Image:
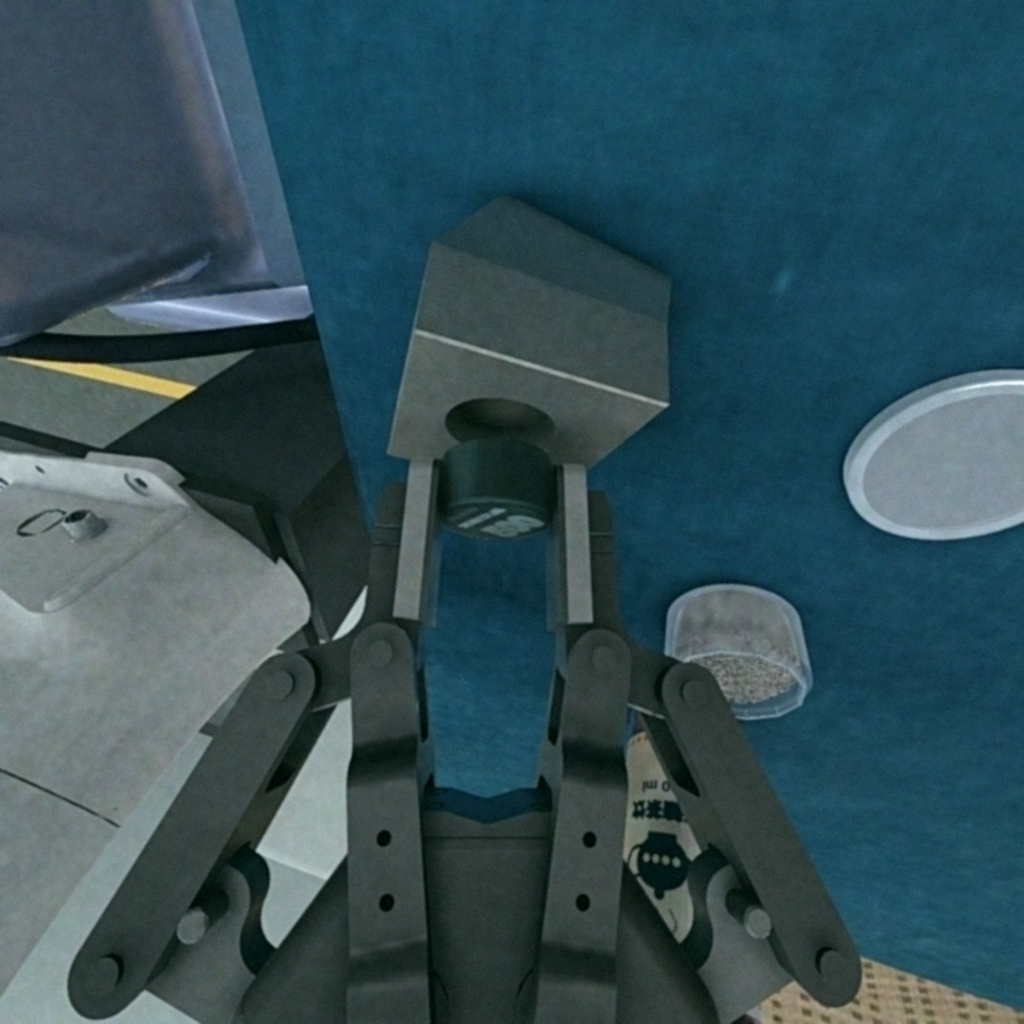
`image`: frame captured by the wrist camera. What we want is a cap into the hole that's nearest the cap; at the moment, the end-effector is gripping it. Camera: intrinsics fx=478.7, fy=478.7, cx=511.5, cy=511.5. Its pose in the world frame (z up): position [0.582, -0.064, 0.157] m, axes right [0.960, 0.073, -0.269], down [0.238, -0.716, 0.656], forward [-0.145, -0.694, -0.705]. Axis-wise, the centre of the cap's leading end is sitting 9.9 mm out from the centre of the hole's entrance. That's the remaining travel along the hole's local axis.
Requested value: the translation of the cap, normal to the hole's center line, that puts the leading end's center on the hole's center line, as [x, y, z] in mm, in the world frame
[-0.2, 0.0, 0.1]
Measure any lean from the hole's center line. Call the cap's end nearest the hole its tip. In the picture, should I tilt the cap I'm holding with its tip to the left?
No
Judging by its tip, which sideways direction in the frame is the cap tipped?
Left
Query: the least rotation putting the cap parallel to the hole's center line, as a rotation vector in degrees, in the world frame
[0, -4, -2]
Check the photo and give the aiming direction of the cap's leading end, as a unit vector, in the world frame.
[-0.25, 0.43, -0.86]
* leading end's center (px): [497, 464]
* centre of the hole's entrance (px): [500, 429]
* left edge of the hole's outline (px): [444, 423]
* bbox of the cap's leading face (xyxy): [441, 437, 553, 486]
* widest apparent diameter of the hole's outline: 113 px
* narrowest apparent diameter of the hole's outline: 57 px
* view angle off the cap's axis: 64°
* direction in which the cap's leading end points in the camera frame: [0.02, -0.94, 0.34]
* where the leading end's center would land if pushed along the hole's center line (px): [501, 429]
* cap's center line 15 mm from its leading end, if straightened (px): [491, 520]
